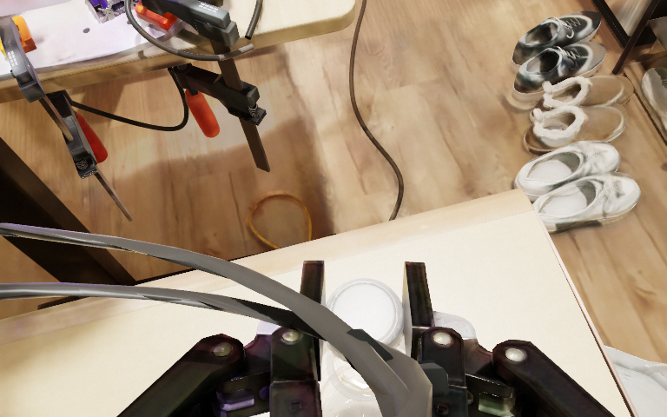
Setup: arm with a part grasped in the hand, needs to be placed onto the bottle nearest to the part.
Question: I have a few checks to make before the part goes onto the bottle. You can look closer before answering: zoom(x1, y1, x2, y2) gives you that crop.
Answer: zoom(280, 267, 430, 417)
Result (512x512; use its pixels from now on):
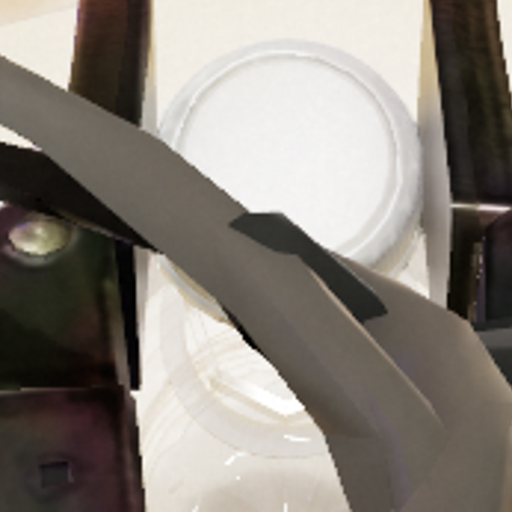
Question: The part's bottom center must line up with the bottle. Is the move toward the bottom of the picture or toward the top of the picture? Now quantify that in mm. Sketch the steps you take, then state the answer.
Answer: Bottom at [284, 191], bottle at [290, 303]
Gap along the axis ≈ 31.1 mm
Pushed straight on, it lands at [285, 268]
Its miss has a component of 34.5 px toward the top of the picture
Scale that way ≈ 8.55 px/mm
Offset = 34.5 / 8.55 = 4.0 mm
Final answer: down, 4.0 mm
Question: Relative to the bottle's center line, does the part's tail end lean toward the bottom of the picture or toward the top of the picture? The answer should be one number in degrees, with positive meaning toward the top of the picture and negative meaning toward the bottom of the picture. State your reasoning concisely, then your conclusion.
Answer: Bottom at [284, 191]
10 mm back along its center line: [285, 163]
If it were straight, that would be at [283, 161]
The difference has a component of 2.3 px toward the bottom of the picture
At about 9.8 px/mm, that's 2.3 / 9.8 = 0.2 mm
Its tail end leans asin(0.2 / 10) = 1° that way, so its bottom points toward the top of the picture
Final answer: -1
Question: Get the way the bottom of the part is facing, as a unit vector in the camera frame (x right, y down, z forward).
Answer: [0.03, 0.45, 0.89]
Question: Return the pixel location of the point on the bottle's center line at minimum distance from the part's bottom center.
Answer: [289, 229]
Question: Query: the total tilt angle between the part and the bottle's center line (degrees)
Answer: 2°
